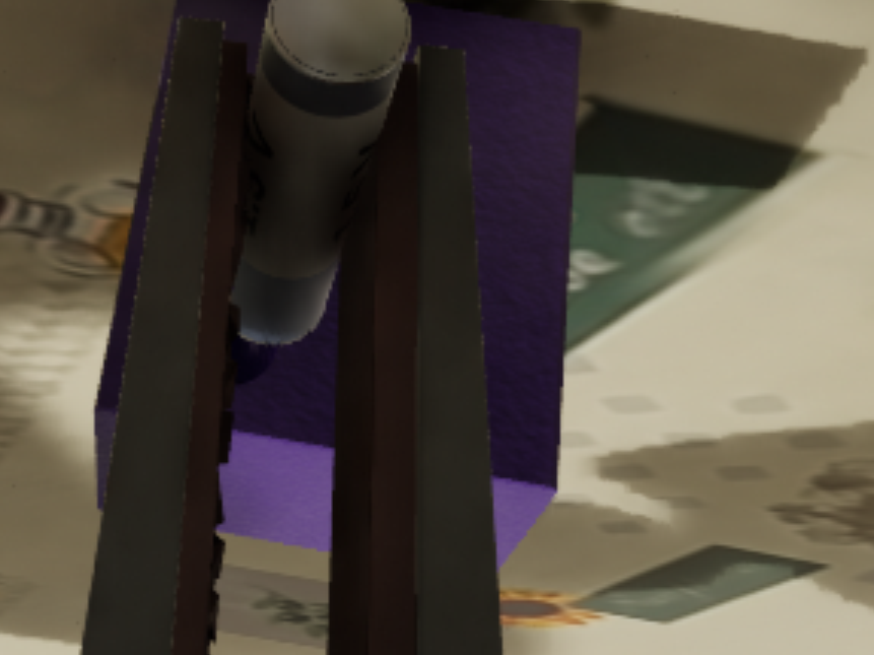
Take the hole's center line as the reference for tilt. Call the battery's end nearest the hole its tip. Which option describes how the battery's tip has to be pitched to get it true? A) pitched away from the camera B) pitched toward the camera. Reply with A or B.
A
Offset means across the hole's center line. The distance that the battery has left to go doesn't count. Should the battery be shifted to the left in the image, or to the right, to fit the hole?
It should be shifted to the left.
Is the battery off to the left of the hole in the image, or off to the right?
It's off to the right.
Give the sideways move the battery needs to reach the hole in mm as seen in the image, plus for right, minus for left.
-3.2 mm
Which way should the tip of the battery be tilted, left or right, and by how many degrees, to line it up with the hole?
Right, 2 degrees
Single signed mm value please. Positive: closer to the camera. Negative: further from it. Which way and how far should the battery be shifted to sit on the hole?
-7.6
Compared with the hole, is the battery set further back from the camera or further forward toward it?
Further forward
